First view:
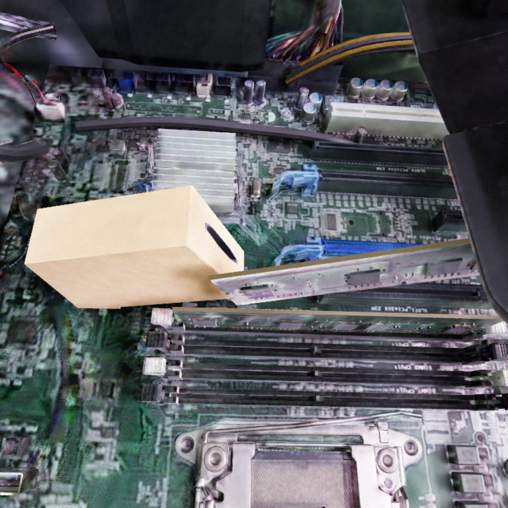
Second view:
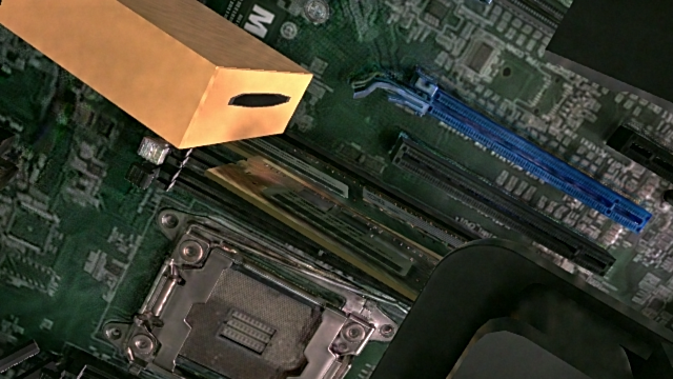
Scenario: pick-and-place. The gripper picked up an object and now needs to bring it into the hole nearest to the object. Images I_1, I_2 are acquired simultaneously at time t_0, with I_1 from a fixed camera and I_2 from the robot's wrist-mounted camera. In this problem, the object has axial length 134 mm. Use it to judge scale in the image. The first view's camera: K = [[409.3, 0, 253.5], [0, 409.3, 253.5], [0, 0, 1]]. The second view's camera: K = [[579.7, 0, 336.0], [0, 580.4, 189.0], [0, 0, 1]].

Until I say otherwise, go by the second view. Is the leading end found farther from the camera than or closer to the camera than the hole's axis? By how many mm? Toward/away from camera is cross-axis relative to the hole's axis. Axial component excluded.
Farther, 3.9 mm
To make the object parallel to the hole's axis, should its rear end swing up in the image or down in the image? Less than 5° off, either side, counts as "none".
none
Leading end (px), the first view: (224, 292)
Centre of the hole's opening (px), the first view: (223, 245)
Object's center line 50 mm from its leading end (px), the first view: (371, 272)
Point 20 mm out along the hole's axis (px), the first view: (275, 239)
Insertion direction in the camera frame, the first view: [-0.96, 0.10, 0.25]
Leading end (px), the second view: (234, 163)
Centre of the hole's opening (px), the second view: (262, 100)
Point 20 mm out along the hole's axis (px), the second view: (324, 140)
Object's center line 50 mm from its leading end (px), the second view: (394, 258)
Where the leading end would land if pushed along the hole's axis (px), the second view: (228, 160)
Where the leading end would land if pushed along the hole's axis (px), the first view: (219, 292)
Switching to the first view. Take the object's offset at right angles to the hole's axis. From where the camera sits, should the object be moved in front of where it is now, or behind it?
behind
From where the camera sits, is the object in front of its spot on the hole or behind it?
in front
